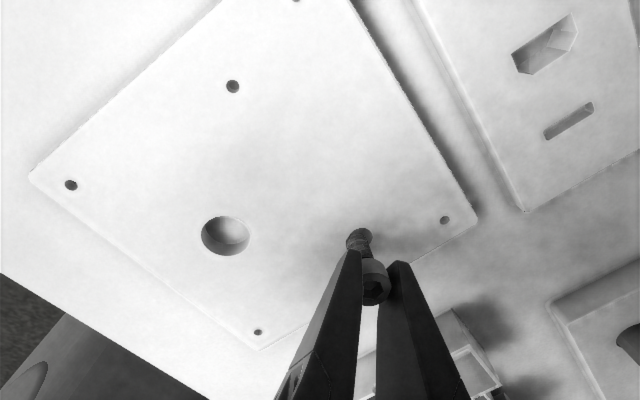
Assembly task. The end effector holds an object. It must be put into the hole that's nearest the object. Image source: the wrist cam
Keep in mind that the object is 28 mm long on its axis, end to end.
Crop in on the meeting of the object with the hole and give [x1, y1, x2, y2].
[300, 230, 400, 330]
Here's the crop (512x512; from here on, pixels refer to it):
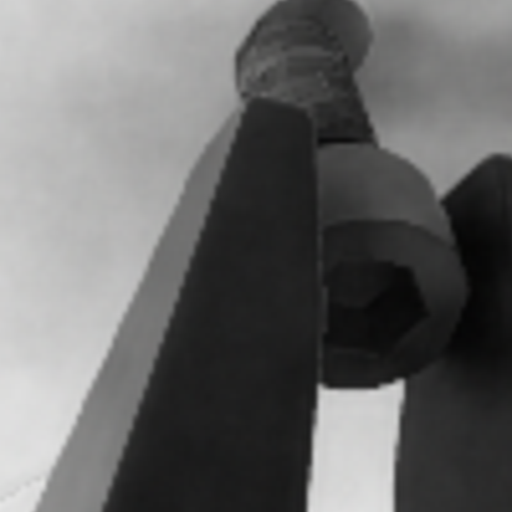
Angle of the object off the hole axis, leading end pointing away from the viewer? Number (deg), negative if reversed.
6
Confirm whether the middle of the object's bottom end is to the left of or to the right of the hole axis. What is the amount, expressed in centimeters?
0.2 cm left
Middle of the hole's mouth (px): (311, 42)
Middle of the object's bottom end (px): (288, 62)
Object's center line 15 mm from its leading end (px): (324, 179)
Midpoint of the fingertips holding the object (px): (347, 155)
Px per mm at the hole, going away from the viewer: 11.0
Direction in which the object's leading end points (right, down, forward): [-0.07, -0.40, 0.91]
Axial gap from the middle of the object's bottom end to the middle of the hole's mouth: 0.2 cm
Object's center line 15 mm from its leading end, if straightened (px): (328, 198)
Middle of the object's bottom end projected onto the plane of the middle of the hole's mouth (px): (284, 50)
